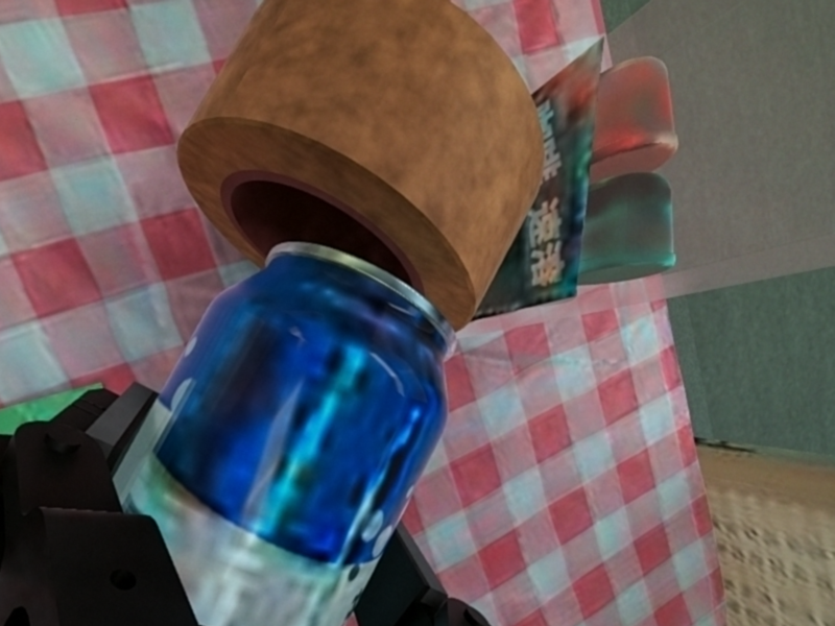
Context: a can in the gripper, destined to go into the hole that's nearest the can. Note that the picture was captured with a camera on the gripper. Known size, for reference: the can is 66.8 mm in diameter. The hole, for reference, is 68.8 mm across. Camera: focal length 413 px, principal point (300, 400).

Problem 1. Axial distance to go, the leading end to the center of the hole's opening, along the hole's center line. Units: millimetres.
18.3 mm

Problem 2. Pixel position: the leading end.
(359, 305)

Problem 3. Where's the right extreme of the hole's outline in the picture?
(406, 307)

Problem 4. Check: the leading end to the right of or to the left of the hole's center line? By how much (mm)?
17.3 mm right

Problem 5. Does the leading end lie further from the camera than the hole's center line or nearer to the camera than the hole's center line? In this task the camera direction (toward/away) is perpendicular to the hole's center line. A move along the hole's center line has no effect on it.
nearer

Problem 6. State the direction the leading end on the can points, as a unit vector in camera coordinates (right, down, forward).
[0.47, -0.88, 0.06]

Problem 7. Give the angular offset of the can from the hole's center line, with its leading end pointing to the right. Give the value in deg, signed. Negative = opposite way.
-1

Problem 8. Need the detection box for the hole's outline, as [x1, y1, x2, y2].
[230, 180, 413, 312]

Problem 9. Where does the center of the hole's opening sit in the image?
(319, 257)

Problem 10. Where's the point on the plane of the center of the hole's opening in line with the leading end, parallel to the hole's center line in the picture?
(391, 247)

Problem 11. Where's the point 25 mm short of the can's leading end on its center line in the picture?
(315, 388)
